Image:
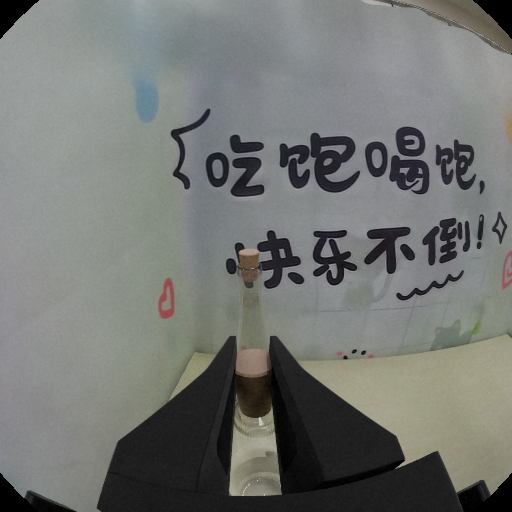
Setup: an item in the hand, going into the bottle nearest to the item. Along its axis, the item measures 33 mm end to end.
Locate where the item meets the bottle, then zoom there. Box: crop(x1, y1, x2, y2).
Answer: crop(180, 320, 320, 460)
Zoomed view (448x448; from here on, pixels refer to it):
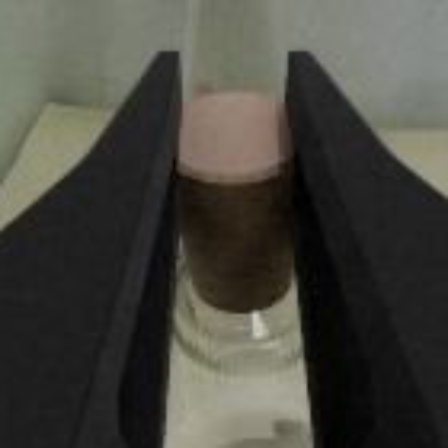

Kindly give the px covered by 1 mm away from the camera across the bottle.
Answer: 4.4

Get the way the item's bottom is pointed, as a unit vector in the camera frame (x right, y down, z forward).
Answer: [0.03, 0.98, 0.18]

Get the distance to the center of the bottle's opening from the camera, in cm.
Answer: 14.1 cm

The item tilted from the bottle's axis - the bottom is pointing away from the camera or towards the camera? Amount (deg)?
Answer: Towards, 9°

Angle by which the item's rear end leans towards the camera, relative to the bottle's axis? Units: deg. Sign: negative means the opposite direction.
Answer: -9

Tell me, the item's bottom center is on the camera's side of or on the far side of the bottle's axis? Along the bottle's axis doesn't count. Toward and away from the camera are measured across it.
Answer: Camera's side

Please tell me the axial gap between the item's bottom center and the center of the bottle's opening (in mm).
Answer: 6 mm

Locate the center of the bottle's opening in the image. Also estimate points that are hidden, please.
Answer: (245,275)

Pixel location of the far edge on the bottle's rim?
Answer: (242,229)

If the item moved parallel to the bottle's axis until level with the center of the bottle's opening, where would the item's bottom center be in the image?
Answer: (243,298)

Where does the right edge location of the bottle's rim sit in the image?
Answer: (308,270)

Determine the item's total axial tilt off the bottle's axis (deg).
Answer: 9°
